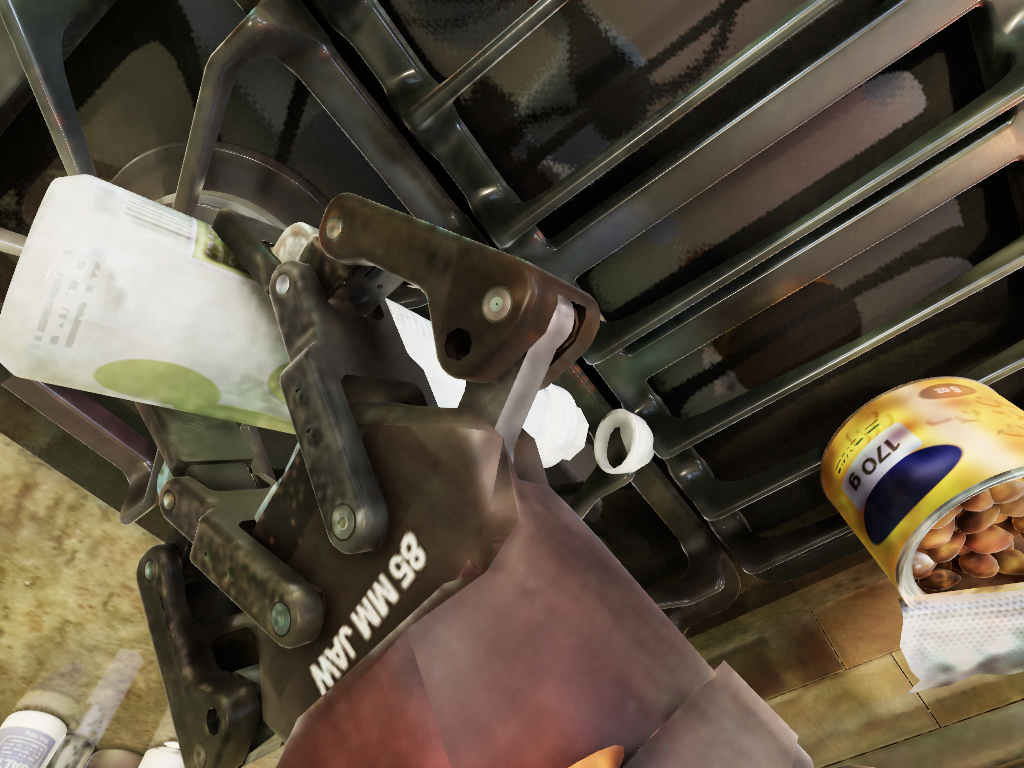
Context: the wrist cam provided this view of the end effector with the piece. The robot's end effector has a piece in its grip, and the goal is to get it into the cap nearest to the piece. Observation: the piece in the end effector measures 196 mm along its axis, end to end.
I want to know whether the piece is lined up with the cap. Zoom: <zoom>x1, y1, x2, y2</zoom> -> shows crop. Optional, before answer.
<zoom>340, 280, 710, 650</zoom>
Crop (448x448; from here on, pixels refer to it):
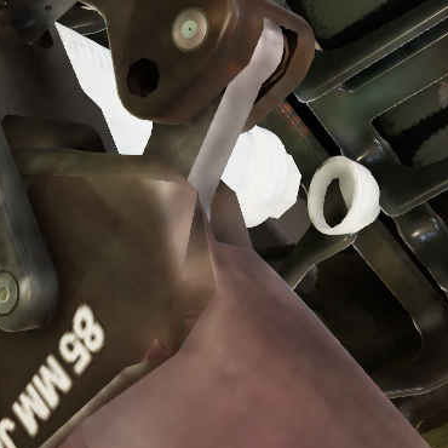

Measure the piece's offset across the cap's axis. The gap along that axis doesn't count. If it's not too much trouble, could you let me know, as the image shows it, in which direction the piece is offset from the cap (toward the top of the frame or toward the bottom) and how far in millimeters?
Toward the bottom of the frame, 1.5 mm

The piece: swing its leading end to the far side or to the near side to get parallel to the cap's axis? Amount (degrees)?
Near side, 12.5 degrees

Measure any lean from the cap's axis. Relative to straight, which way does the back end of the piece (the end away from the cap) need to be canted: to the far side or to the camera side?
Far side

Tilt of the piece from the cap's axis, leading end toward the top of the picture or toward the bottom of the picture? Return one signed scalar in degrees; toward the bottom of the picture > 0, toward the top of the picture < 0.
2.9

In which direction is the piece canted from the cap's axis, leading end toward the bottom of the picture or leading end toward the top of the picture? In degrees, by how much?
Down, 2.9 degrees
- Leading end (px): (274, 185)
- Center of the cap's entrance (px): (331, 194)
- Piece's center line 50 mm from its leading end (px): (175, 154)
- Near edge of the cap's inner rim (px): (353, 199)
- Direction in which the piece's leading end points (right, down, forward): [0.73, 0.26, 0.63]
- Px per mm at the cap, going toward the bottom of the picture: 2.5
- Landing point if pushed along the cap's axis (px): (330, 197)
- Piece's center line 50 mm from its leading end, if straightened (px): (157, 158)
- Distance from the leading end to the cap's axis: 1.5 mm
